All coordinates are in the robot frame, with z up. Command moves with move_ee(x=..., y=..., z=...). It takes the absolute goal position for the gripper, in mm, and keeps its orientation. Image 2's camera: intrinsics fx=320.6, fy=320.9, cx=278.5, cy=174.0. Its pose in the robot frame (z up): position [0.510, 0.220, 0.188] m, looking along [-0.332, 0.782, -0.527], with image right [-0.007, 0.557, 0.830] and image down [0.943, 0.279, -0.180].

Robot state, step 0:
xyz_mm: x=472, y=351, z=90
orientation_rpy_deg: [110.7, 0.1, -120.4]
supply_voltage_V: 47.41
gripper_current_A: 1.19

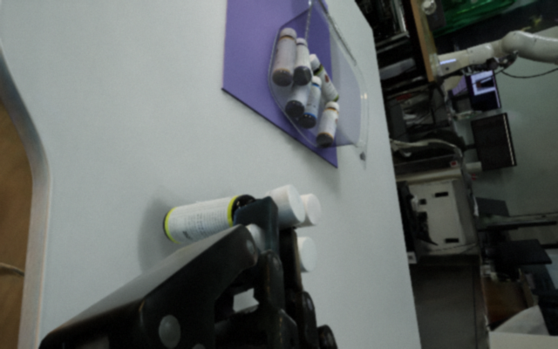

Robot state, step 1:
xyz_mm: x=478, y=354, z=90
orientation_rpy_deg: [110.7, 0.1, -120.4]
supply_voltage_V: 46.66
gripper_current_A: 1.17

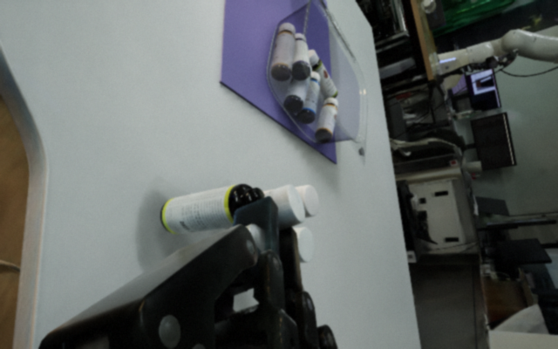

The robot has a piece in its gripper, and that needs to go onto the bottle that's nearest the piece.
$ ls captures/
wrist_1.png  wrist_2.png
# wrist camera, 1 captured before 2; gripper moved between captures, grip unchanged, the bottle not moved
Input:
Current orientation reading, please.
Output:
[110.7, 0.1, -120.4]
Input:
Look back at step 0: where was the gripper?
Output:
x=472, y=351, z=90
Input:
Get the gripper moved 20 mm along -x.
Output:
move_ee(x=458, y=354, z=90)
